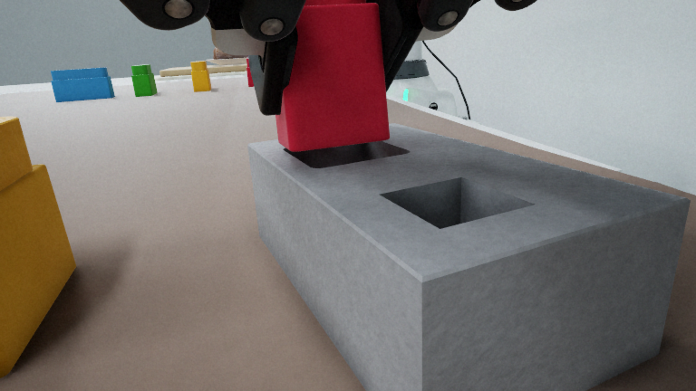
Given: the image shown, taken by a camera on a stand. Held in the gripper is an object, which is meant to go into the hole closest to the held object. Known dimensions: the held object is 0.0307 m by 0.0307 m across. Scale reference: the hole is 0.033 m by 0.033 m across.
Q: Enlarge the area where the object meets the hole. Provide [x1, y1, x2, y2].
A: [180, 0, 470, 290]
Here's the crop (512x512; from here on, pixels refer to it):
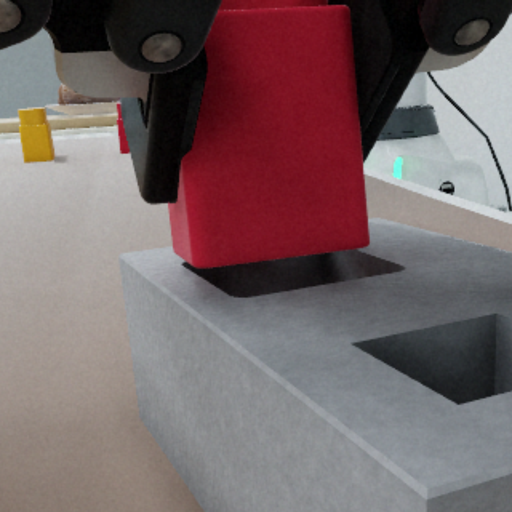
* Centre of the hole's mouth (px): (288, 265)
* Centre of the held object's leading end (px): (266, 250)
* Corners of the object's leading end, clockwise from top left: (171, 253), (320, 234), (375, 246), (195, 270)
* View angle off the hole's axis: 77.0 deg
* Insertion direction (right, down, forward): [0.06, 0.94, 0.32]
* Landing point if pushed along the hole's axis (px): (267, 268)
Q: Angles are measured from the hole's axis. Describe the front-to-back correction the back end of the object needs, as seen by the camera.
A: Leaning toward the camera
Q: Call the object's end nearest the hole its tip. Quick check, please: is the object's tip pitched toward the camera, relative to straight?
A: Yes
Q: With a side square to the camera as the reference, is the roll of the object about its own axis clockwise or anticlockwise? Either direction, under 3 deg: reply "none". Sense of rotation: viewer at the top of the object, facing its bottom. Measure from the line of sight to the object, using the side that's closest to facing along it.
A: Anticlockwise
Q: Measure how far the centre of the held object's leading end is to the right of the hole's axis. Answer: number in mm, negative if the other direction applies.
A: -3.9
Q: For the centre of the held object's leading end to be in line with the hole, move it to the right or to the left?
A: Right
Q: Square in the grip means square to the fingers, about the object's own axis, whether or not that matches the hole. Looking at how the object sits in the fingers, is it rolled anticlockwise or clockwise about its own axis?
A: Clockwise
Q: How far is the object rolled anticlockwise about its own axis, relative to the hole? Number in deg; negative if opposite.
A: -8.4
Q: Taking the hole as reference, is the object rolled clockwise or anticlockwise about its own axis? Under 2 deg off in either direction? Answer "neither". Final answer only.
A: Clockwise
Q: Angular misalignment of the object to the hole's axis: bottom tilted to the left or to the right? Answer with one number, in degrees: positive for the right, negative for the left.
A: 2.0
